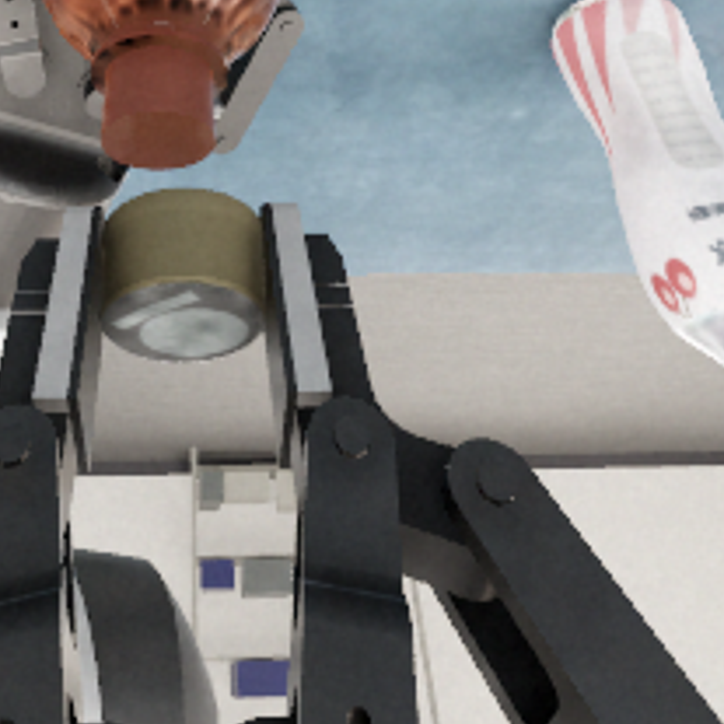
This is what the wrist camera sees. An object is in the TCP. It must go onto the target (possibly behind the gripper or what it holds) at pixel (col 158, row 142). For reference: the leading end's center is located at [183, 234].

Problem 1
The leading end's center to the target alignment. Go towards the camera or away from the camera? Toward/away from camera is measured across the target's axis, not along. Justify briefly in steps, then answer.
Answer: Leading end at [183, 234], target at [158, 142]
Gap along the axis ≈ 22.7 mm
Pushed straight on, it lands at [183, 129]
Its miss has a component of 13.6 px towards the camera
Scale that way ≈ 2.4 px/mm
Offset = 13.6 / 2.4 = 5.7 mm
So: Away
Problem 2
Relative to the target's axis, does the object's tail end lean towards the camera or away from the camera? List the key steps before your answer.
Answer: If it were straight, the object would be seen about 67° from end-on
It's seen about 59° from end-on
Its tail end leans 67 - 59 = 8° towards the camera, so its leading end points away from the camera
So: Towards
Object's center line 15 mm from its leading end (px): [183, 311]
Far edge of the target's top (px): [158, 170]
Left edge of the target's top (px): [99, 142]
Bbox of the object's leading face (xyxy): [102, 186, 263, 276]
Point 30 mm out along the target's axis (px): [154, 284]
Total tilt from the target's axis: 8°
